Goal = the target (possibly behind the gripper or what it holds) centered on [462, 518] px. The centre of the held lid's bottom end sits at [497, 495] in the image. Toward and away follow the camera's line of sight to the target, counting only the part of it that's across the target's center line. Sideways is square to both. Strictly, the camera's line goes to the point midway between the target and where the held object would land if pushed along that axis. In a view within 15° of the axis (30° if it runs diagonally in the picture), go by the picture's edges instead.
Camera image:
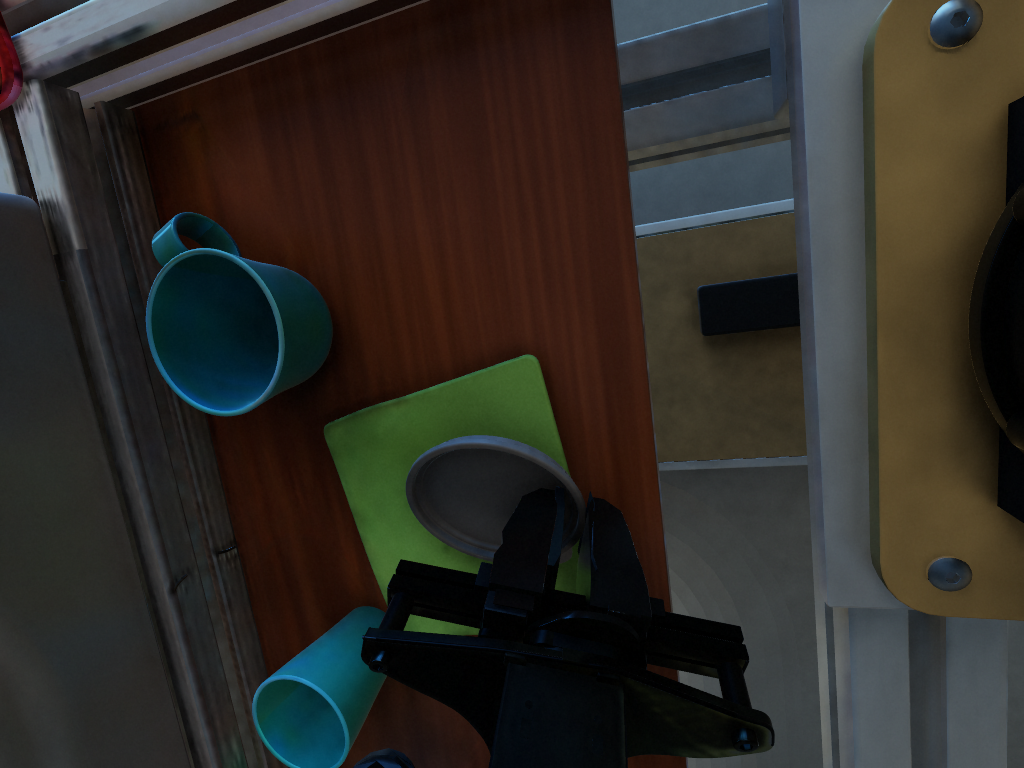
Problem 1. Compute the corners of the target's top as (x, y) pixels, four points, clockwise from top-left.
[314, 424], [532, 352], [625, 622], [404, 655]
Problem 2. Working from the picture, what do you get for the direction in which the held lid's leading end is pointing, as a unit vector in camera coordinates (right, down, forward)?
[0.19, -0.61, 0.77]
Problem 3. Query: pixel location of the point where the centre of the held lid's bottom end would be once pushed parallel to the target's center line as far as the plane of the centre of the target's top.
[507, 481]
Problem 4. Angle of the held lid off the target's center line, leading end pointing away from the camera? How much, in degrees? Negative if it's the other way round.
-20
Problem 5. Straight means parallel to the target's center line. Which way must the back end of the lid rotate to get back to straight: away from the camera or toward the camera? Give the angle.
Toward the camera, 20°
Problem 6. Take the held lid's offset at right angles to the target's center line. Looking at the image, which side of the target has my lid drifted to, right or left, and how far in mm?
Right, 4.9 mm
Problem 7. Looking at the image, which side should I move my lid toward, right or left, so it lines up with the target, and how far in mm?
Left, 4.9 mm
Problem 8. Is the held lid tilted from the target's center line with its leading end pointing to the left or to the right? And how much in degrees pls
Left, 18 degrees
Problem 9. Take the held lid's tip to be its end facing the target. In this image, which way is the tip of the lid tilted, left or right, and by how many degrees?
Left, 18 degrees
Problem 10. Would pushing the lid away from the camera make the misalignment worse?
No
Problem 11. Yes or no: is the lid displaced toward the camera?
Yes
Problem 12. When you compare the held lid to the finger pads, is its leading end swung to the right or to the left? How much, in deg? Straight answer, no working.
Right, 1 degree
